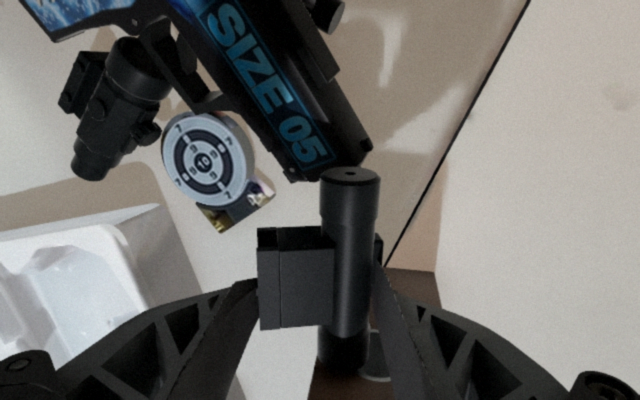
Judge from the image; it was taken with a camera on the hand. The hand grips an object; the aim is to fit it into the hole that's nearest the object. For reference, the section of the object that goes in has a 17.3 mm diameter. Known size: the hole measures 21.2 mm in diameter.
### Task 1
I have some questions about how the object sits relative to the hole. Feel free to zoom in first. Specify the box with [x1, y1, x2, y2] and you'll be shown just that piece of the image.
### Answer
[210, 160, 450, 400]
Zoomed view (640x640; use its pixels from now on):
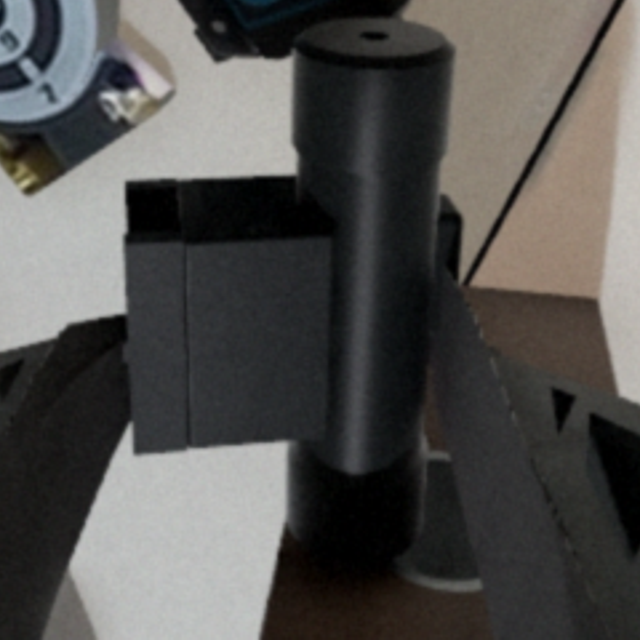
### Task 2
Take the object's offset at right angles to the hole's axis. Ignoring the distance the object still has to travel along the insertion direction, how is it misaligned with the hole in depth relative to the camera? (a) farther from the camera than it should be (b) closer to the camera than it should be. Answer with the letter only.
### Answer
b
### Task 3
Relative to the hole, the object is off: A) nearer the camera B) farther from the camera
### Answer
A
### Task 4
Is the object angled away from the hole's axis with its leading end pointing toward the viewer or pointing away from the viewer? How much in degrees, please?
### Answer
toward, 1.9°
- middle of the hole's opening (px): (444,515)
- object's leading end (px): (353,520)
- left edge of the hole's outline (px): (363,505)
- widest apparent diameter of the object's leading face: 136 px
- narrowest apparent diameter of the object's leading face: 97 px
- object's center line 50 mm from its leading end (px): (369,157)
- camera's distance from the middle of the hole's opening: 14.5 cm
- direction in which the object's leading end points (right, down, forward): [-0.01, 0.94, 0.34]
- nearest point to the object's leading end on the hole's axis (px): (445,507)
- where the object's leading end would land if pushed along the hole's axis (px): (353,528)
